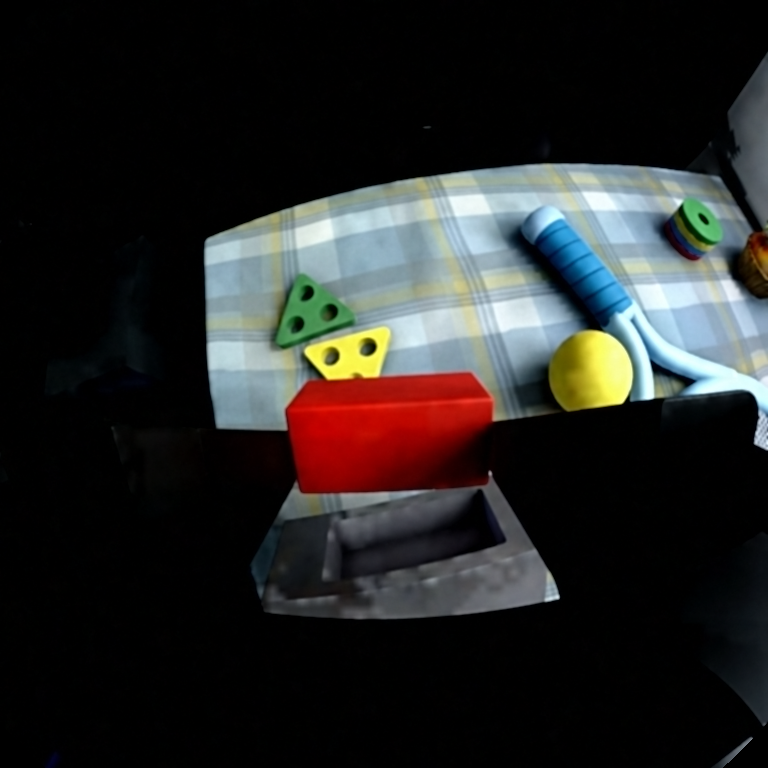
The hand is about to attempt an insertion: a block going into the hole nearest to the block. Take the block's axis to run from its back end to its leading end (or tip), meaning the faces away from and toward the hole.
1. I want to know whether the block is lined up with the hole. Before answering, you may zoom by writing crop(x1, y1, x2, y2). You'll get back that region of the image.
crop(270, 320, 590, 640)
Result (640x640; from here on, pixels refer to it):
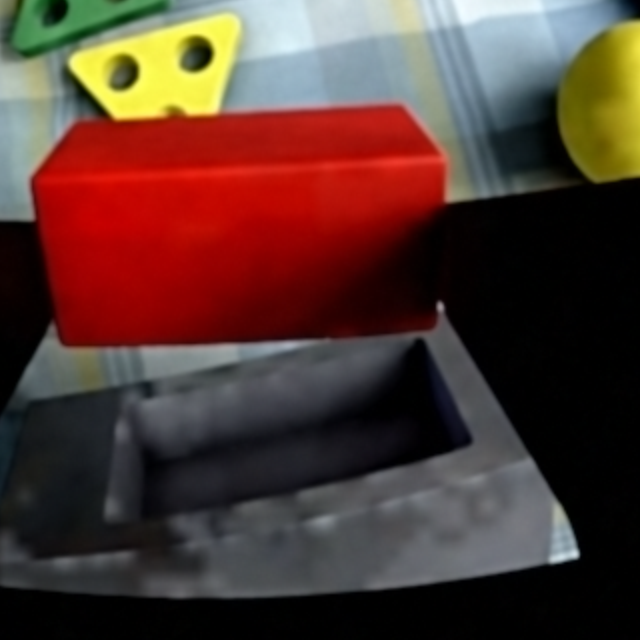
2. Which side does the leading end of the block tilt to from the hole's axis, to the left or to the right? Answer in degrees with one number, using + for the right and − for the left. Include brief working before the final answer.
Leading end at [247, 299]
20 mm back along its center line: [240, 191]
If it were straight, that would be at [218, 195]
The difference has a component of 22.7 px to the right
At about 6.32 px/mm, that's 22.7 / 6.32 = 3.6 mm
Its back end leans asin(3.6 / 20) = 10° that way, so its leading end points to the left
Answer: -10
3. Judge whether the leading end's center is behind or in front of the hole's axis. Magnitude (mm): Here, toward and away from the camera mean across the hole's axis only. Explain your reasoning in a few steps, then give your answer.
Leading end at [247, 299], hole at [278, 428]
Gap along the axis ≈ 26.8 mm
Pushed straight in, it lands at [279, 414]
Its miss has a component of 13.6 px away from the viewer
Scale that way ≈ 3.45 px/mm
Offset = 13.6 / 3.45 = 3.9 mm
Answer: 3.9 mm behind
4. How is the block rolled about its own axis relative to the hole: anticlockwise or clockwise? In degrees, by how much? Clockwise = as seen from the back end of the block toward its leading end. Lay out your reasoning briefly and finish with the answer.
Across its leading end, its midline runs from [76, 304] to [418, 288]
Matched to the hole, that would run from [75, 309] to [416, 283]
So it's rolled about 3° clockwise
Answer: 3° clockwise
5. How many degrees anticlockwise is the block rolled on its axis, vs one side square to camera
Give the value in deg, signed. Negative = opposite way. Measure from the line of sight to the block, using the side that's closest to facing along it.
-1
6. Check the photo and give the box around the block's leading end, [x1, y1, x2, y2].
[58, 250, 438, 350]
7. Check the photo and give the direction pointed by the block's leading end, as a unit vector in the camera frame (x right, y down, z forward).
[0.06, 0.95, 0.29]
